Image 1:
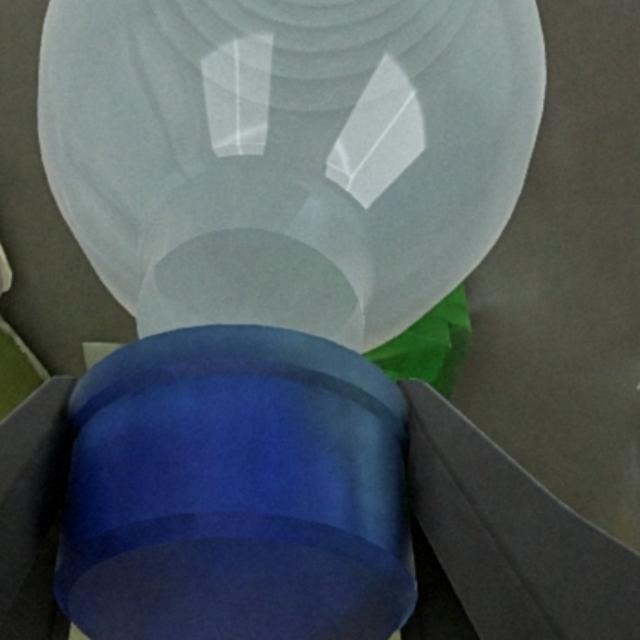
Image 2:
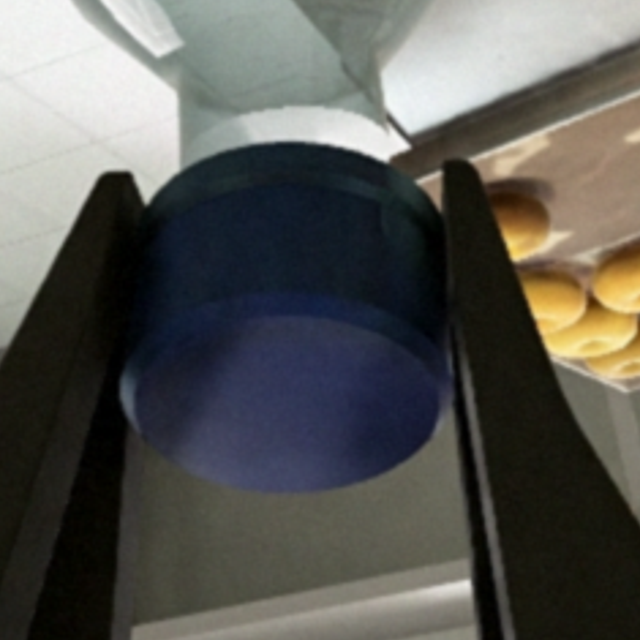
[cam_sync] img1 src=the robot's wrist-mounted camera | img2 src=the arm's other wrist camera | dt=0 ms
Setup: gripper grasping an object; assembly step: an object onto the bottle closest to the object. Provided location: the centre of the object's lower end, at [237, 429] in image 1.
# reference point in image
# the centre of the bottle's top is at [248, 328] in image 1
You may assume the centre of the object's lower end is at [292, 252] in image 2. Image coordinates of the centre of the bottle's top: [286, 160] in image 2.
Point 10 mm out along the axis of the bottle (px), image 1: [240, 381]
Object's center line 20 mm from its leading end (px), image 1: [233, 616]
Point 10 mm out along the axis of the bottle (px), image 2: [293, 236]
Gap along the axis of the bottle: 13.5 mm
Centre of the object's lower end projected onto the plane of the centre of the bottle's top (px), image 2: [283, 147]
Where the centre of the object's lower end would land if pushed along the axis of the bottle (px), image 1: [248, 353]
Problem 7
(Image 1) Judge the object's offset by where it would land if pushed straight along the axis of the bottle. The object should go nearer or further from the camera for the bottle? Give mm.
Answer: Nearer, 3.5 mm.
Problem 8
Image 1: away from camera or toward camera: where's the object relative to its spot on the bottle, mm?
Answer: away from camera, 3.5 mm
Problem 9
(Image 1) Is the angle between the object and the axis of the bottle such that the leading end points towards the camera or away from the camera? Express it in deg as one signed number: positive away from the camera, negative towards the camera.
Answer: -17
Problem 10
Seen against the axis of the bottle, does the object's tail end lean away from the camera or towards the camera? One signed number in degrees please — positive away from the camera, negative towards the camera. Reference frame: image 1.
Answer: 17
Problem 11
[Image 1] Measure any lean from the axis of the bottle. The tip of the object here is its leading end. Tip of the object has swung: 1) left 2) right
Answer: 1
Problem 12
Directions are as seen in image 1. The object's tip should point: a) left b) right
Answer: b
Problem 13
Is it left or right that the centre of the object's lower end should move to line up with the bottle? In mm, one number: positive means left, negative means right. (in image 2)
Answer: -0.3
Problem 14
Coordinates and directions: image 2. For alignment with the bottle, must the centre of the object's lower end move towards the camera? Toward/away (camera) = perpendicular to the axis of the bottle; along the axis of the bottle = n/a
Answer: No
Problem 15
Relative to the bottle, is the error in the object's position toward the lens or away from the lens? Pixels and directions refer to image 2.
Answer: Toward the lens
